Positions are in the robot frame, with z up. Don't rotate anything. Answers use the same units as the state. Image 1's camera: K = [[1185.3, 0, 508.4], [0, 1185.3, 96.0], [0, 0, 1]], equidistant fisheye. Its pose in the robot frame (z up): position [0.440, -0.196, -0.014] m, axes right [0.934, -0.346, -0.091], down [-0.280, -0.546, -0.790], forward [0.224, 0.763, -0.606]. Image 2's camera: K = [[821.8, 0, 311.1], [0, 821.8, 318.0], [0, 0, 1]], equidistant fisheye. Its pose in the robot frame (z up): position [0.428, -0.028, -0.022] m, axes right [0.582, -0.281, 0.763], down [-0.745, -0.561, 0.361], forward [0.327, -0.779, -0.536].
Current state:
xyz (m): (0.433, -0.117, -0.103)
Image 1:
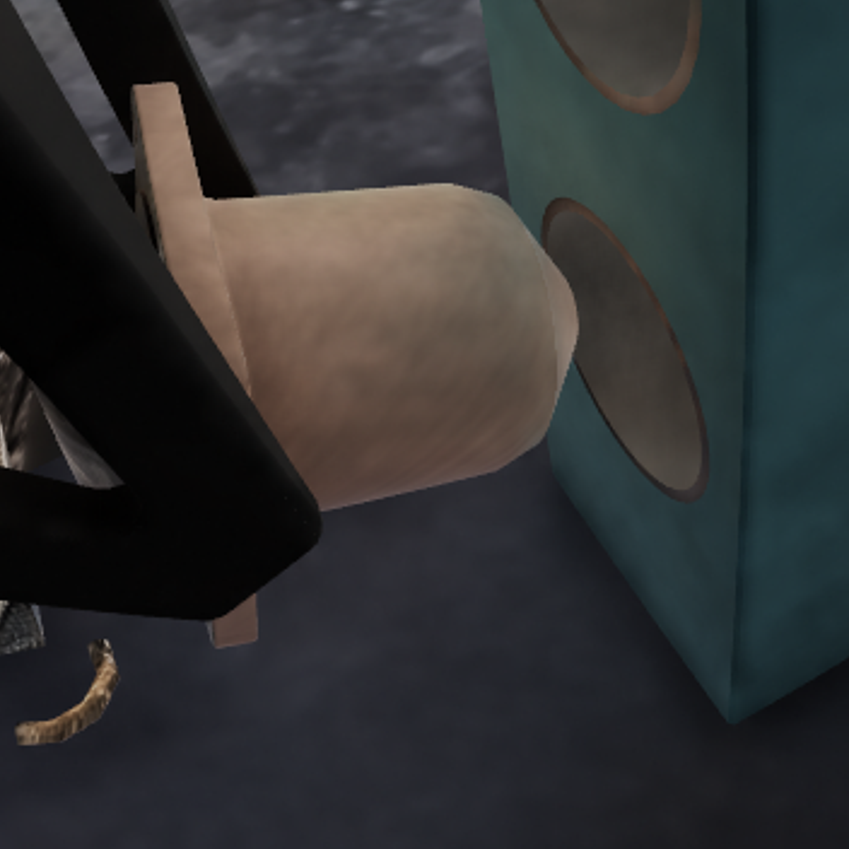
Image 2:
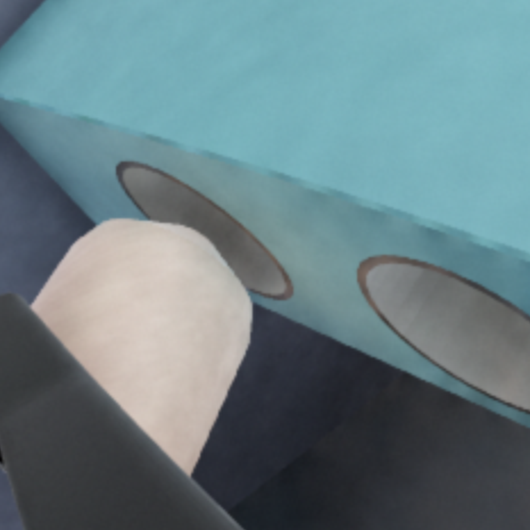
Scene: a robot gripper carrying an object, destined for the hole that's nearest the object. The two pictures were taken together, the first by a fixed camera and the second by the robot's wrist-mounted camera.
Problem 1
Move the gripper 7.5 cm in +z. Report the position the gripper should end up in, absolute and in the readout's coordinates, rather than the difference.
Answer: (0.433, -0.117, -0.028)
